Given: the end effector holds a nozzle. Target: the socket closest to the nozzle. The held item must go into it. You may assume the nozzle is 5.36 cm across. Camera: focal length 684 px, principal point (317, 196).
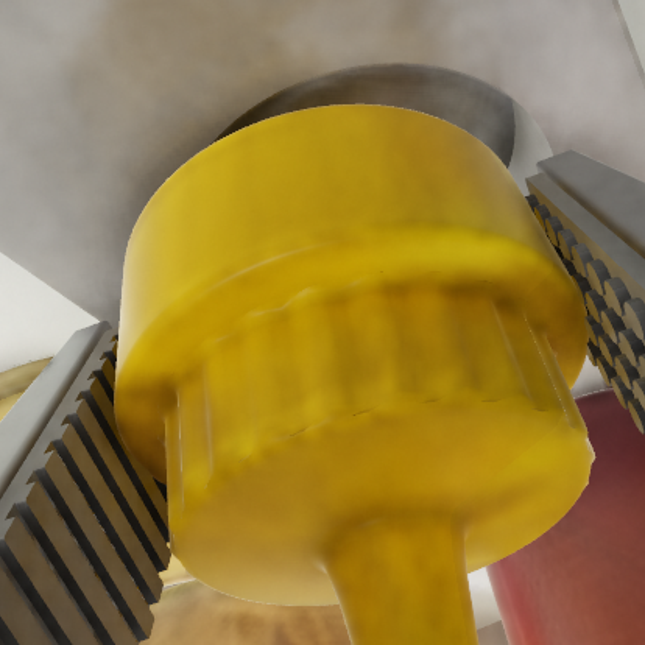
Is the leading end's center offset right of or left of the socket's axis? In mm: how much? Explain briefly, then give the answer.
Leading end at (330, 270), socket at (370, 237)
Gap along the axis ≈ 5.1 mm
Pushed straight in, it lands at (324, 245)
Its miss has a component of 46.0 px left
Scale that way ≈ 7.1 px/mm
Offset = 46.0 / 7.1 = 6.5 mm
=> 6.5 mm left
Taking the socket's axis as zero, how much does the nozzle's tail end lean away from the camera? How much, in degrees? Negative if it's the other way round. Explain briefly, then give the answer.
If it were straight, the nozzle would be seen about 46° from end-on
It's seen about 48° from end-on
Its tail end leans 48 - 46 = 2° away from the camera, so its leading end points toward the camera
=> 2
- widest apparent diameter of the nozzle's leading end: 403 px
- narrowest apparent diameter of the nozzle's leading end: 276 px
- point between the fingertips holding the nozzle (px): (345, 320)
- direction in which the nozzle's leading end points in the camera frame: [-0.16, -0.65, 0.75]
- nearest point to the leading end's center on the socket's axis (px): (377, 262)
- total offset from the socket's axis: 6.5 mm
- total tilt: 3°
